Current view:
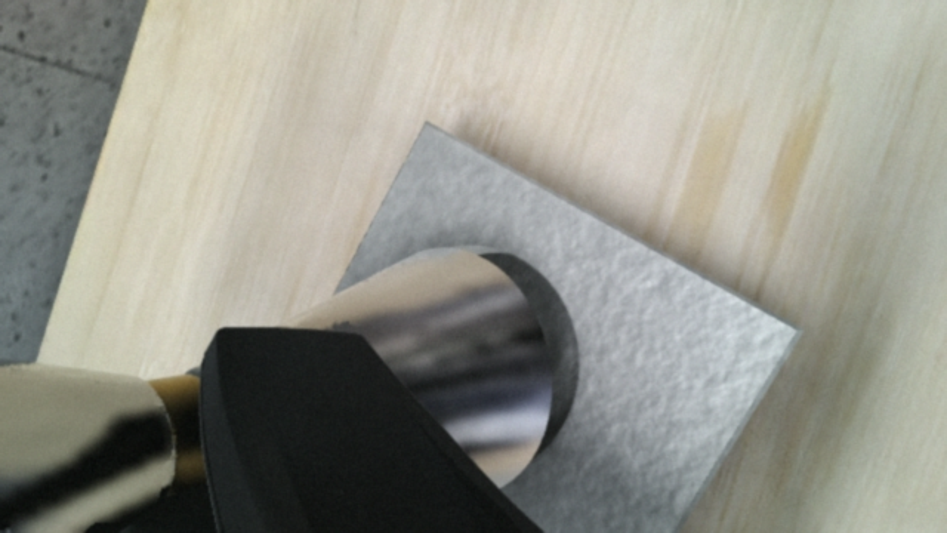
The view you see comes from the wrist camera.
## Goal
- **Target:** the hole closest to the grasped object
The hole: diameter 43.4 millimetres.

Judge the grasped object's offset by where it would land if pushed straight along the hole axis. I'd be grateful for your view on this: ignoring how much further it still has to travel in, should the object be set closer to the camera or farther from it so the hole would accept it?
farther
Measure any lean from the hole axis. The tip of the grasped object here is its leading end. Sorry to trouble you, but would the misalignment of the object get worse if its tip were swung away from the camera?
No
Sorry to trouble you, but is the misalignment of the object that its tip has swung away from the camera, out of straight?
No
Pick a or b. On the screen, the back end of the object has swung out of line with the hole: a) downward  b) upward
a
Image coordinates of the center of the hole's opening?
(465, 360)
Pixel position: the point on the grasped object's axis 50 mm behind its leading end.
(182, 432)
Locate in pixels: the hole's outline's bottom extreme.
(476, 479)
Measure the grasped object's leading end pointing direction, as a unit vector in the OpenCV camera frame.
[0.61, -0.04, 0.79]
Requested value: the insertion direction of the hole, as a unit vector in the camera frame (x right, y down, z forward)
[0.36, 0.08, 0.93]
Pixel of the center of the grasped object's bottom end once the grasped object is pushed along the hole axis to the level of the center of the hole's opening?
(480, 368)
